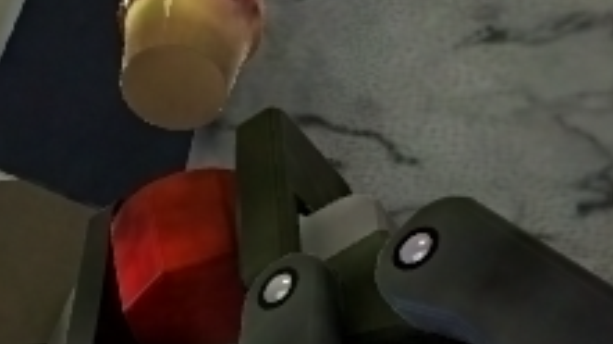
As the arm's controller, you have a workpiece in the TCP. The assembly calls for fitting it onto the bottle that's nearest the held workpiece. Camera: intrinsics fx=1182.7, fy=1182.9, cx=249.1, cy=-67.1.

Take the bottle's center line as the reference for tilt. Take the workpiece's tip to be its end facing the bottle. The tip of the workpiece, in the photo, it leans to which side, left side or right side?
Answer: left
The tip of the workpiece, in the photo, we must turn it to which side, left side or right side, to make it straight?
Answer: right
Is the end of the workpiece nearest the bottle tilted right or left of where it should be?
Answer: left
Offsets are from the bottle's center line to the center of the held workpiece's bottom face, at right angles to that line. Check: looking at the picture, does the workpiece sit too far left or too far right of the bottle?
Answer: Too far right
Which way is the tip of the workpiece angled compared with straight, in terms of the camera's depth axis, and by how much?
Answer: Toward the camera, 7°
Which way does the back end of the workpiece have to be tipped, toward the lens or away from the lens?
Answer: Toward the lens
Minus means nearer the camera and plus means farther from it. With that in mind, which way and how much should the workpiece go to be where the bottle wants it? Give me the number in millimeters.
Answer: -1 mm
